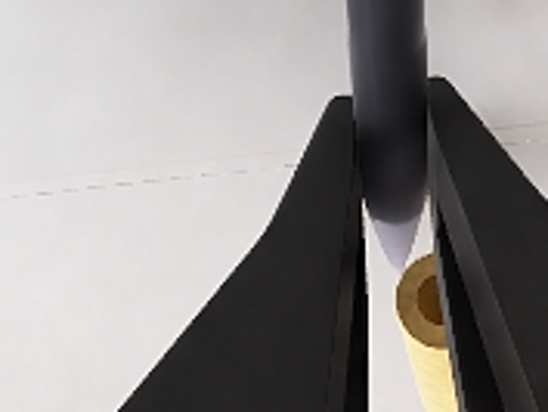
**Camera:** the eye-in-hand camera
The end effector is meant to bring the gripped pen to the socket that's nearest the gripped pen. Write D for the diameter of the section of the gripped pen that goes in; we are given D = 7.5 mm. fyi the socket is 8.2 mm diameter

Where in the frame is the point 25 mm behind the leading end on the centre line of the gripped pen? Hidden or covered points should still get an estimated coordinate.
(395,193)
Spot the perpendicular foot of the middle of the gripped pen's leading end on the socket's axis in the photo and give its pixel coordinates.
(434,260)
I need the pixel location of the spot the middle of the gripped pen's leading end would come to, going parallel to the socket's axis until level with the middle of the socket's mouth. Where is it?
(408,311)
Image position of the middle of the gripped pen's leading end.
(398,274)
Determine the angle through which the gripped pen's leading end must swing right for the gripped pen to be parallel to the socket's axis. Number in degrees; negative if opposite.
6
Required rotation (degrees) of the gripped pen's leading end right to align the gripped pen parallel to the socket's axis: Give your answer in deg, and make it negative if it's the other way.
6
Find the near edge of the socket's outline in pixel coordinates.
(447,325)
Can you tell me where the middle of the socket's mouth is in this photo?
(441,298)
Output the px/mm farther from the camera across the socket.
6.3
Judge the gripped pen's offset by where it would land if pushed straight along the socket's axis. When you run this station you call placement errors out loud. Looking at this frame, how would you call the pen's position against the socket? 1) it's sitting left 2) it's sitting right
1
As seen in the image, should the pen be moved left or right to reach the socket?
Right
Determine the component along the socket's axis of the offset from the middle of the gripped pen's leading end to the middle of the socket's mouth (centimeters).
1.5
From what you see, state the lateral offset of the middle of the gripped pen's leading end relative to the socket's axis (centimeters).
0.6
